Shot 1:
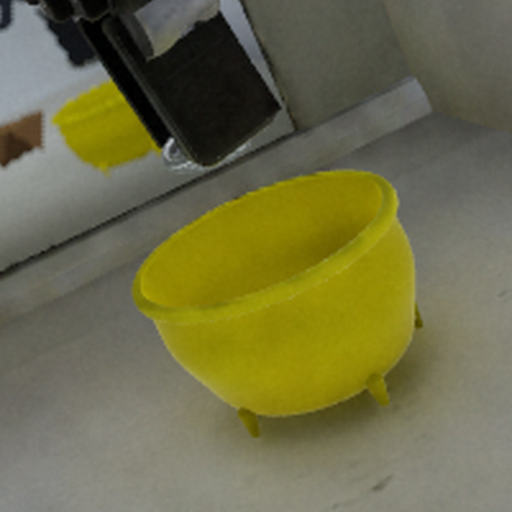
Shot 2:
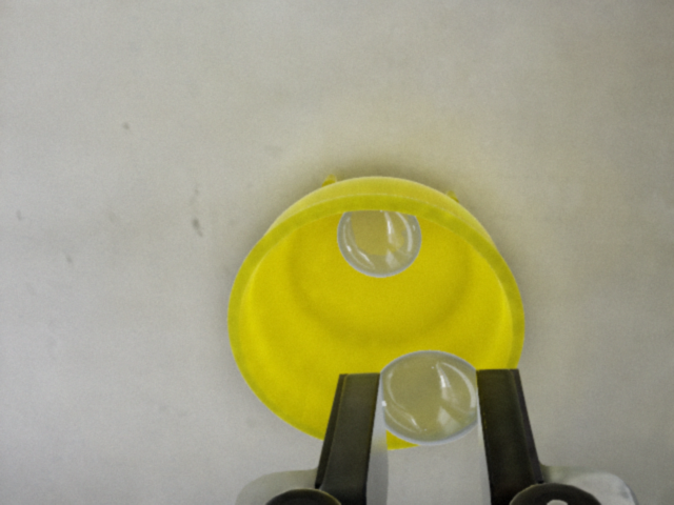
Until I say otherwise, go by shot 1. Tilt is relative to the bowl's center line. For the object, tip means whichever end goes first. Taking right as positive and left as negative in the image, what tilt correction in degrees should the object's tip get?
6°
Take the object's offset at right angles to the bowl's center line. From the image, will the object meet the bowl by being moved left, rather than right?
No
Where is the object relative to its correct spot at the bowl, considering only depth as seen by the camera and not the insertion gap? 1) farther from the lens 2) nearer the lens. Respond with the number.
1
